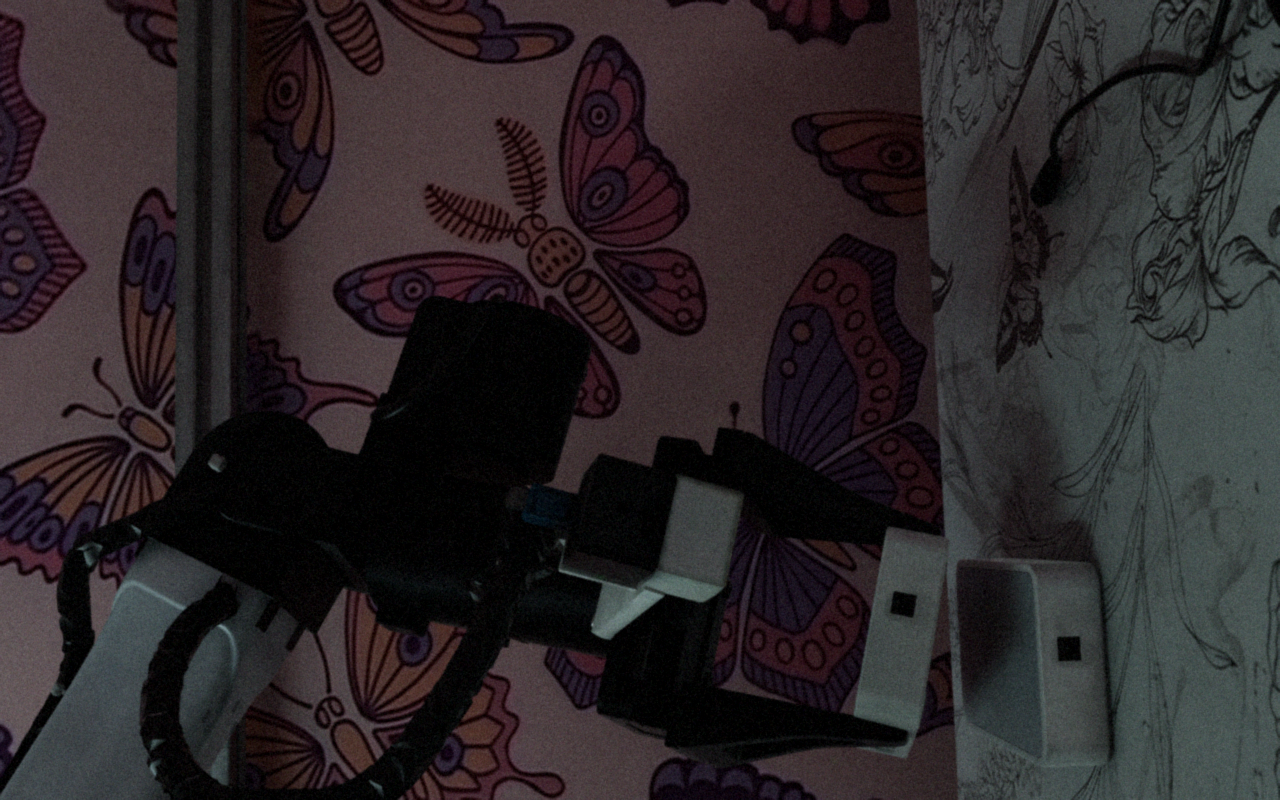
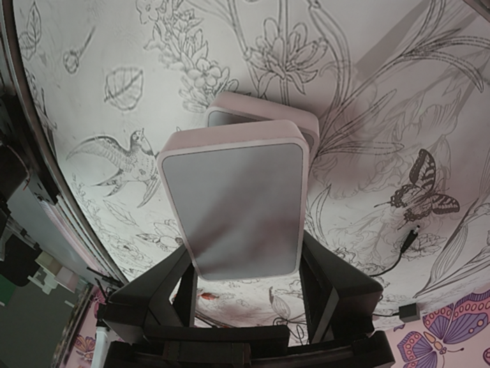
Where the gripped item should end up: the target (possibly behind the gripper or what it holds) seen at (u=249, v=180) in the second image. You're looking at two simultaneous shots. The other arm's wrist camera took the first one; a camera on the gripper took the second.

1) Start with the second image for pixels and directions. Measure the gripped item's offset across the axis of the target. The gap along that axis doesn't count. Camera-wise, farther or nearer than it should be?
Nearer
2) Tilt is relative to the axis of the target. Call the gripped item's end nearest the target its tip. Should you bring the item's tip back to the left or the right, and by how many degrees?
The right, 12°
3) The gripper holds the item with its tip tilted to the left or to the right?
The tip is tilted to the left.
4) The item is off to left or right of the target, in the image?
Left
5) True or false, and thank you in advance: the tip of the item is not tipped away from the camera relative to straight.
False
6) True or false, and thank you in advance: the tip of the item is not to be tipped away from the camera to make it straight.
True
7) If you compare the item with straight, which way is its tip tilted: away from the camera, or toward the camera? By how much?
Away from the camera, 14 degrees
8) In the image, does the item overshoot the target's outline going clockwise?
No.
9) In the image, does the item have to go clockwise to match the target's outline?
Yes.
